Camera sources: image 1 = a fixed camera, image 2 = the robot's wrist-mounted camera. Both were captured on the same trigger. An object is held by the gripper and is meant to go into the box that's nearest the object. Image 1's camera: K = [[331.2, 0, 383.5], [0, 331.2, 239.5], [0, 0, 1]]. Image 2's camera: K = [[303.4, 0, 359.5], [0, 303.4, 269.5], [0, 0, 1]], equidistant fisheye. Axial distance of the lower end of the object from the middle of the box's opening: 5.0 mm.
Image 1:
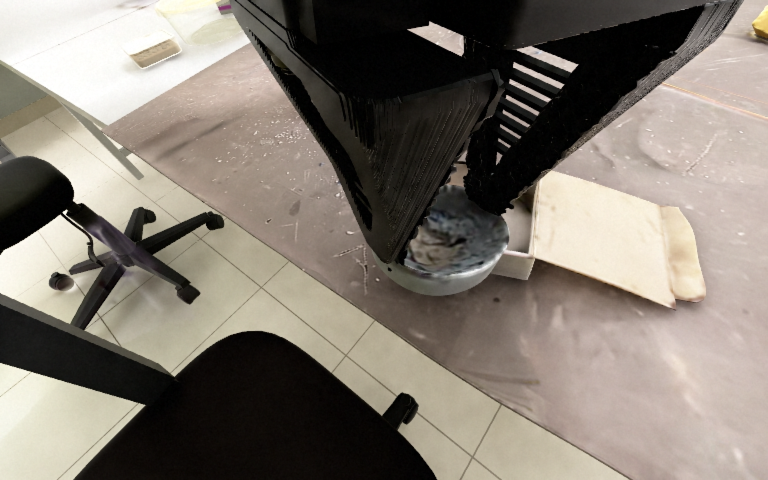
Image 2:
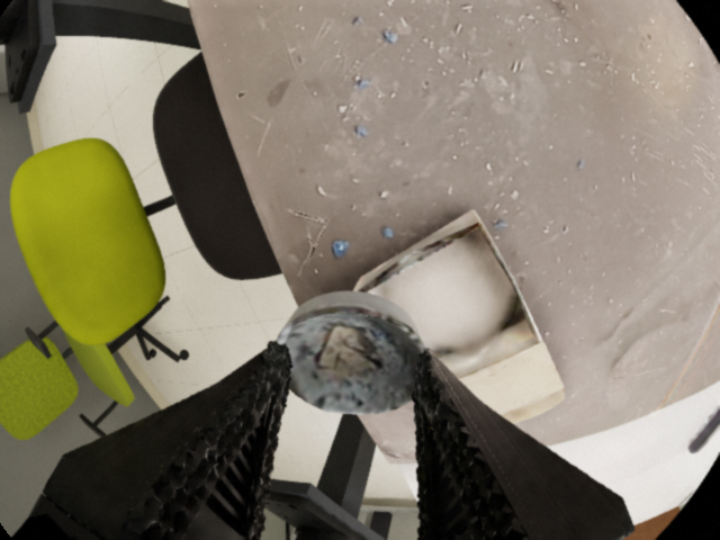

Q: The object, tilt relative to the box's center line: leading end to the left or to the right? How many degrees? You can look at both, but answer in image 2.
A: 11° left
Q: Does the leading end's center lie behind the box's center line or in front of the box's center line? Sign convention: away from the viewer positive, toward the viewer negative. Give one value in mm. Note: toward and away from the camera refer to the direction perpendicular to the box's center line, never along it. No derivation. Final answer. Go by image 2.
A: 13.7
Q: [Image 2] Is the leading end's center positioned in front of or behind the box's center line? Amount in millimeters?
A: 13.7 mm behind
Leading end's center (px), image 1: (433, 248)
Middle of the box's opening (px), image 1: (476, 200)
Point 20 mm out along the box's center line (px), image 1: (479, 166)
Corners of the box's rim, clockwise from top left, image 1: (434, 159), (542, 169), (533, 254), (406, 233)
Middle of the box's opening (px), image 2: (450, 325)
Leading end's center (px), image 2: (352, 346)
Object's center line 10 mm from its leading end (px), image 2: (350, 365)
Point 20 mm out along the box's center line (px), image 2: (452, 364)
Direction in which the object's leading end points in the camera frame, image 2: [0.04, -0.44, 0.90]
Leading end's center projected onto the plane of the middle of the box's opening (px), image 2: (355, 338)
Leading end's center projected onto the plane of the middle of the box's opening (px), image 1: (433, 255)
